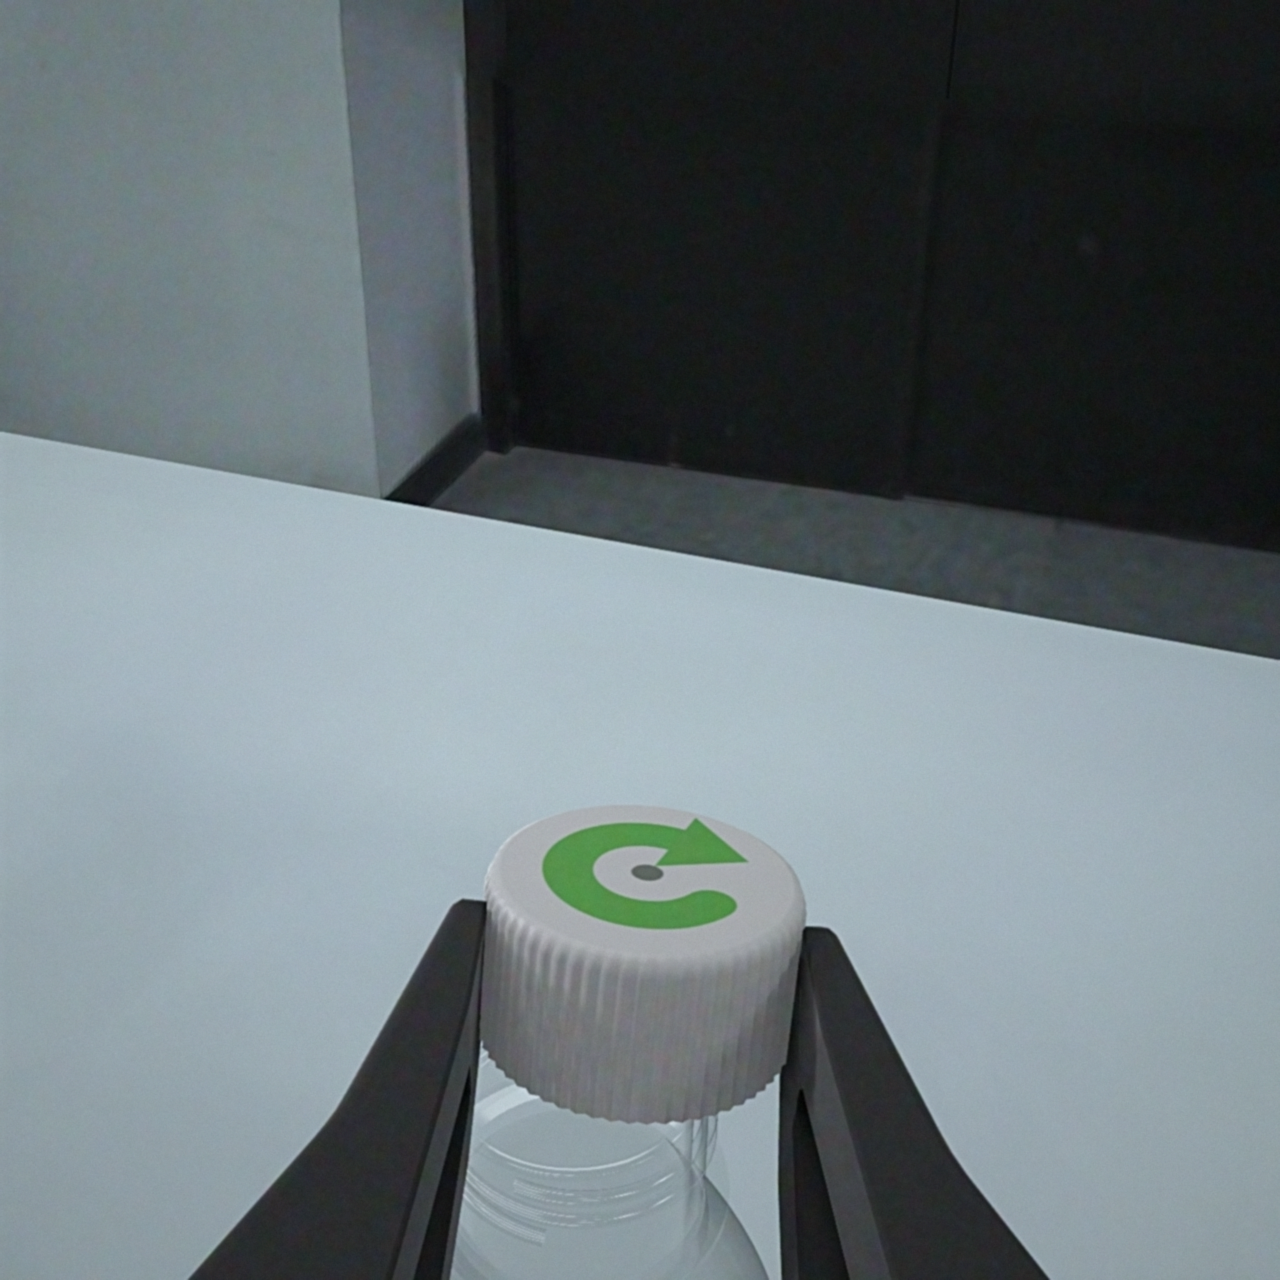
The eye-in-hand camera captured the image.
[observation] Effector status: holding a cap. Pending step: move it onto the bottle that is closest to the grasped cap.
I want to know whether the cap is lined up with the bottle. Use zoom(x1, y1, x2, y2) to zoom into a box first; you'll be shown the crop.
zoom(220, 540, 960, 1280)
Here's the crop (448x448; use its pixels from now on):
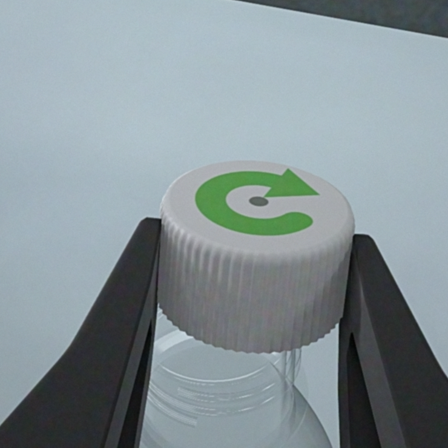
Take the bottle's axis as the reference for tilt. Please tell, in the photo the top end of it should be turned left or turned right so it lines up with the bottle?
left
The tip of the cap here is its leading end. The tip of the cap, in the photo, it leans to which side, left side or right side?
left
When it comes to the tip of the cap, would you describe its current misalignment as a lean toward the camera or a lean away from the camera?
Toward
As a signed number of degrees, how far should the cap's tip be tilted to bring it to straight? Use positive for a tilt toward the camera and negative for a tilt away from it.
-9°
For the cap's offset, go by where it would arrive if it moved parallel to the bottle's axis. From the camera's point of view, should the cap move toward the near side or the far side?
Toward the near side.
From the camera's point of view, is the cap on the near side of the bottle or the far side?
The far side.
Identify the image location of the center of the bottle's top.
[214, 320]
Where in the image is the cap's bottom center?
[250, 291]
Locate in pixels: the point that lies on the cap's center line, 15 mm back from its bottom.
[257, 212]
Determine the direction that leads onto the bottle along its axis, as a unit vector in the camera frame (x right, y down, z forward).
[-0.01, 0.87, 0.50]
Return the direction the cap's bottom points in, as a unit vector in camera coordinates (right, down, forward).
[-0.08, 0.93, 0.35]
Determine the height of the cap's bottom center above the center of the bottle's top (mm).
4.9 mm
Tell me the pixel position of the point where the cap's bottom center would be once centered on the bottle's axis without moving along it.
[214, 298]
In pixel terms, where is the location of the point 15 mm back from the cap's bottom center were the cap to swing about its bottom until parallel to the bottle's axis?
[251, 220]
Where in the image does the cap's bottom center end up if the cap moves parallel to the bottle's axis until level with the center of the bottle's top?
[249, 313]
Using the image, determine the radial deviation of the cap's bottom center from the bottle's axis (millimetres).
6.1 mm
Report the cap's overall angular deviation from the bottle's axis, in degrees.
10°
